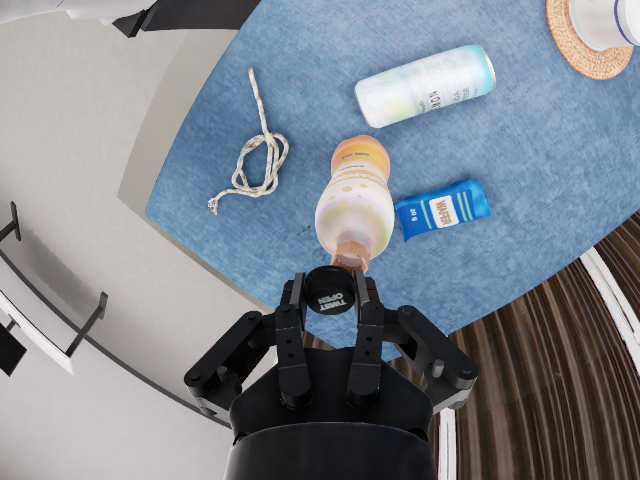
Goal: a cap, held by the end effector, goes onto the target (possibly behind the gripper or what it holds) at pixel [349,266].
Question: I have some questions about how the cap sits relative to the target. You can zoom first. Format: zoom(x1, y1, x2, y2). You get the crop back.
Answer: zoom(280, 220, 410, 350)
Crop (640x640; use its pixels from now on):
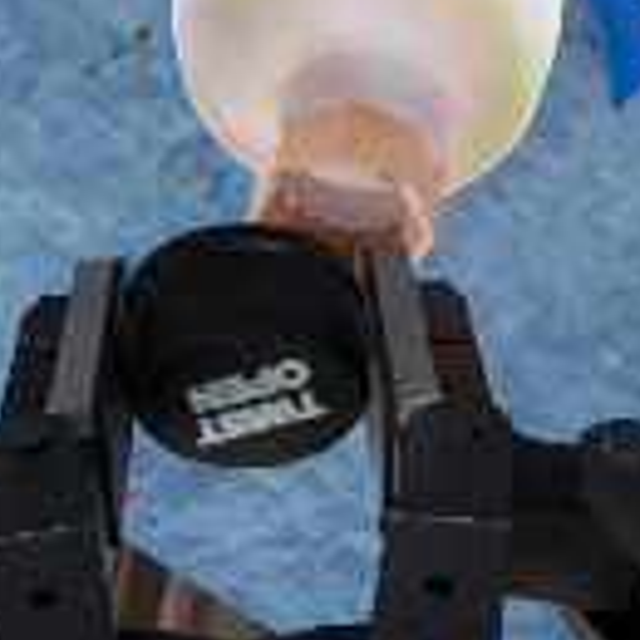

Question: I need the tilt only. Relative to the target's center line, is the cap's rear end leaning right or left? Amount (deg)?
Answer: Right, 11 degrees

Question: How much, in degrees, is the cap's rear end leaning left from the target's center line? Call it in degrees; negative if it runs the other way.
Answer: -11

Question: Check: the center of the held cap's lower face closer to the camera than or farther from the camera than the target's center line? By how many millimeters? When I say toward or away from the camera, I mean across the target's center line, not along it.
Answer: Closer, 1 mm

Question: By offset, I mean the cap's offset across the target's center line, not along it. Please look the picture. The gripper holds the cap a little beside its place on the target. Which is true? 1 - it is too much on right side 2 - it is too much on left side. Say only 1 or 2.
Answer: 2

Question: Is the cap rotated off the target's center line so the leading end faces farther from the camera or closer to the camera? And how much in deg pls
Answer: Closer, 4 degrees

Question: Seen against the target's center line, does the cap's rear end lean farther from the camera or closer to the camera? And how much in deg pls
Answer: Farther, 4 degrees
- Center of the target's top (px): (340, 231)
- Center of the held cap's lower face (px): (243, 305)
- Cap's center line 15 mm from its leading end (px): (246, 394)
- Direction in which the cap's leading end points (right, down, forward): [0.00, -0.67, 0.74]
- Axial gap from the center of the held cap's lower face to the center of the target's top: 19 mm
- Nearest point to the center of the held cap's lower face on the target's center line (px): (326, 324)
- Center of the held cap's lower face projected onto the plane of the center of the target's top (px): (263, 213)
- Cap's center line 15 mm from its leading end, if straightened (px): (225, 386)
